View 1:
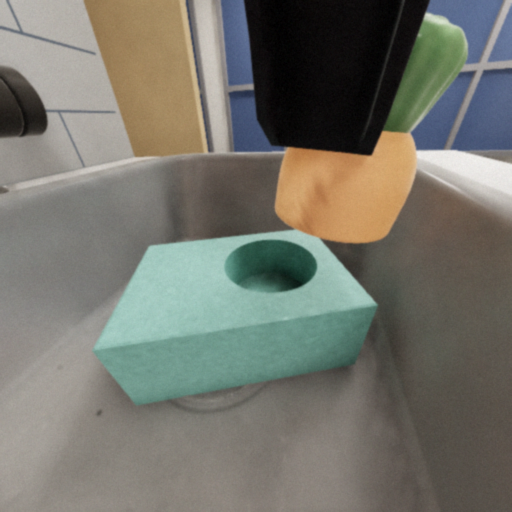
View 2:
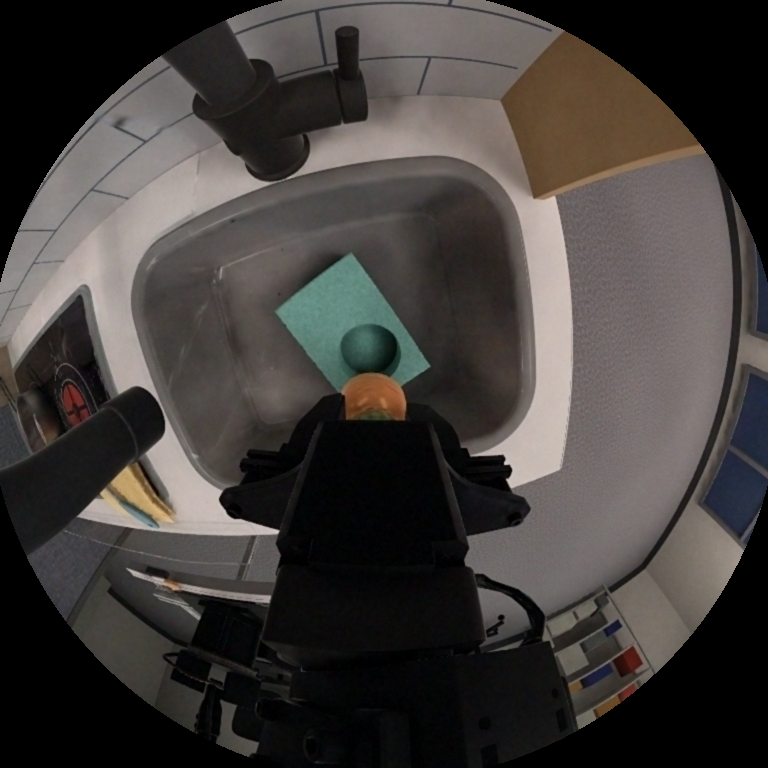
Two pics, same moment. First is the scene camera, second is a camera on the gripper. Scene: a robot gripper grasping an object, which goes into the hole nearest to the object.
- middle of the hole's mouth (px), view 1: (269, 261)
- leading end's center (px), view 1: (328, 214)
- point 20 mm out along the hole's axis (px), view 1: (269, 219)
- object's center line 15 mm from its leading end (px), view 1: (342, 169)
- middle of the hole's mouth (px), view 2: (369, 354)
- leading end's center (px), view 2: (372, 401)
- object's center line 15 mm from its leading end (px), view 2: (373, 415)
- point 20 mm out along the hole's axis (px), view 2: (369, 362)
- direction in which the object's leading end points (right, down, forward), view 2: [-0.07, -0.46, 0.89]
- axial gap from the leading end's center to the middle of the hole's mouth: 24.7 mm
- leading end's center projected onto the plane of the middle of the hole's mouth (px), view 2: (371, 386)
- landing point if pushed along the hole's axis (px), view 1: (319, 271)
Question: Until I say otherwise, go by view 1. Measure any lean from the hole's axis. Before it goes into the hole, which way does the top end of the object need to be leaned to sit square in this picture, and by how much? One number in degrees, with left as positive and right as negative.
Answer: 8°
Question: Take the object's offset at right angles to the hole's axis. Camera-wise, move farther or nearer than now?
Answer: Farther
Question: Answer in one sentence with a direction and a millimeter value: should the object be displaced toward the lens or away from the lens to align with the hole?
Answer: It should be displaced 4.7 mm away from the lens.
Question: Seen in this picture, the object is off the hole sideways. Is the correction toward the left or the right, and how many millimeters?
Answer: Toward the left, 21.1 mm
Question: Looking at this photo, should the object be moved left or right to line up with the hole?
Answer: It should be moved left.
